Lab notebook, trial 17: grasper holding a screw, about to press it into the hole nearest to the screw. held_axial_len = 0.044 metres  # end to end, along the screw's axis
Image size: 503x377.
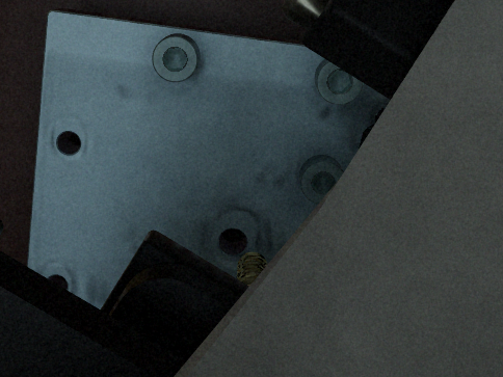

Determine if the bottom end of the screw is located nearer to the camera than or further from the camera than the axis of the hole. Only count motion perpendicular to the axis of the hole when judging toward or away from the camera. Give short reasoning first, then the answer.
Leading end at [253, 263], hole at [232, 242]
Gap along the axis ≈ 29.2 mm
Pushed straight in, it lands at [254, 229]
Its miss has a component of 14.5 px nearer to the camera
Scale that way ≈ 3.27 px/mm
Offset = 14.5 / 3.27 = 4.4 mm
So: Nearer
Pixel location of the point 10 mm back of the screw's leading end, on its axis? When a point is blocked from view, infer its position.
[253, 277]
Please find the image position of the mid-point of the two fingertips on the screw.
[239, 340]
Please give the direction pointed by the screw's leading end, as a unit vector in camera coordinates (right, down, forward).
[0.06, -0.23, 0.97]
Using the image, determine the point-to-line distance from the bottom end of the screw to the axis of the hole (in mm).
7.5 mm
